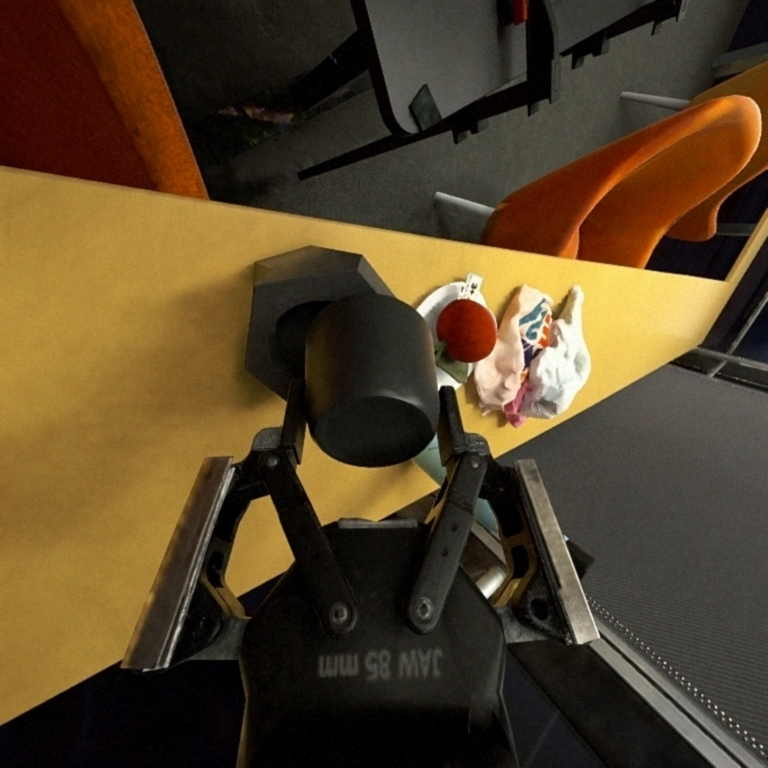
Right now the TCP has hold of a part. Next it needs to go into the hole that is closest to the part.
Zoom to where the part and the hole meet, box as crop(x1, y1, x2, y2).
crop(150, 220, 470, 540)
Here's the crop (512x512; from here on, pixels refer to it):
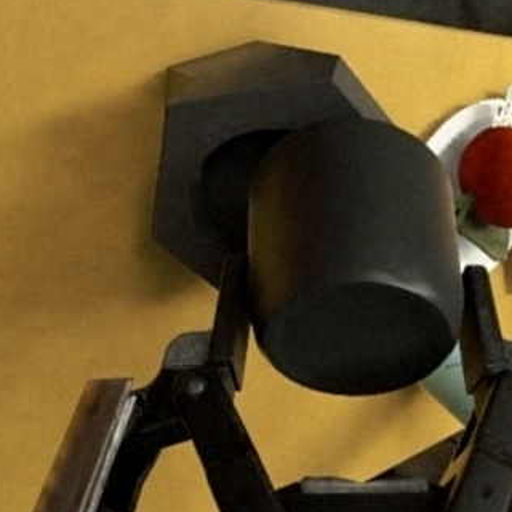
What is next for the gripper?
Tilt the part's tail end 5° left and 6° to the near side, pivoting on its leading end. Move the part 25 mm left and 17 mm to the far side. Then guide it straight in.
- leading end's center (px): [352, 209]
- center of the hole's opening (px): [287, 220]
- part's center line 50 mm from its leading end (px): [355, 299]
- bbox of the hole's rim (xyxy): [190, 129, 382, 291]
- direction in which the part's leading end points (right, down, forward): [-0.05, -0.67, 0.74]
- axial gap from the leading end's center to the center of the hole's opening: 8 mm
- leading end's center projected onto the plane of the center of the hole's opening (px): [353, 199]
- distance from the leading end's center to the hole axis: 30 mm
